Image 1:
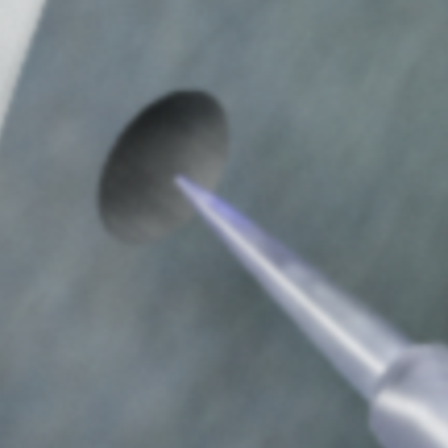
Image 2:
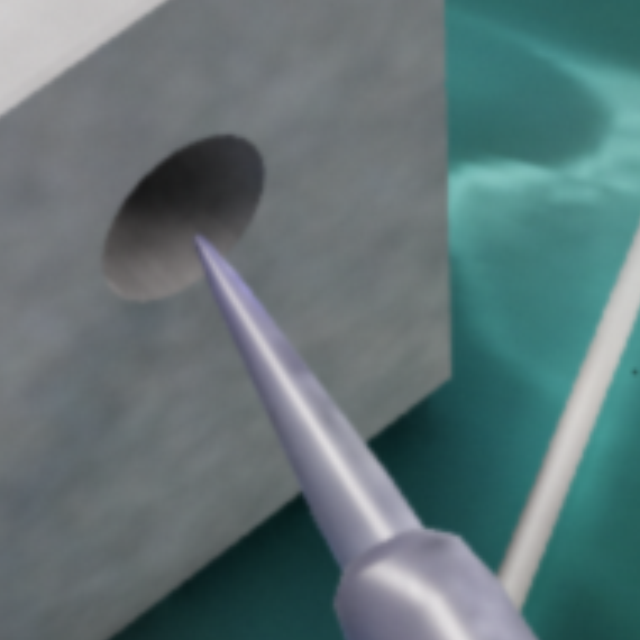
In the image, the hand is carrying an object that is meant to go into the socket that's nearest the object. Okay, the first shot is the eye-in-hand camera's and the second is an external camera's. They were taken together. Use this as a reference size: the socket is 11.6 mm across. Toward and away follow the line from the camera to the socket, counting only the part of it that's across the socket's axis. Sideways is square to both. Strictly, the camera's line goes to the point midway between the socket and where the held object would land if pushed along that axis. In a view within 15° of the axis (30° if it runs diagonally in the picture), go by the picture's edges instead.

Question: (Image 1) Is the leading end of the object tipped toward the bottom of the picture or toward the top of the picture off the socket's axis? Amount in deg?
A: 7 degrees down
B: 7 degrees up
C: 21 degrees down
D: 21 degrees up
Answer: B
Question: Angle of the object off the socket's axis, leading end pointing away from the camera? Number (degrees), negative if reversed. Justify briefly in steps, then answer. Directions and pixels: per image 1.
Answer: If it were straight, the object would be seen about 51° from end-on
It's seen about 64° from end-on
Its rear end leans 64 - 51 = 13° further from the camera, so its leading end points nearer to the camera
Answer: -13
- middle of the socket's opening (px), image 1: (165, 167)
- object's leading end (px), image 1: (178, 178)
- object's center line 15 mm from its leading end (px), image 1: (332, 317)
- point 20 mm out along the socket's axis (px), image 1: (367, 305)
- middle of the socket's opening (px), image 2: (185, 221)
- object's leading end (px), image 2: (197, 237)
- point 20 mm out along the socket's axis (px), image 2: (426, 450)
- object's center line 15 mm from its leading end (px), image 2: (326, 455)
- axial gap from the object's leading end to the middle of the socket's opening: 1.3 mm
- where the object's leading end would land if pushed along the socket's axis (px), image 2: (183, 224)
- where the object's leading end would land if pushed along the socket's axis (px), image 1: (166, 169)
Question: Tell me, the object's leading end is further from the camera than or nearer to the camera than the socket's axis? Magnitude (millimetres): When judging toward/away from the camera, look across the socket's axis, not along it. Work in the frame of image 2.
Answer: further, 0.1 mm
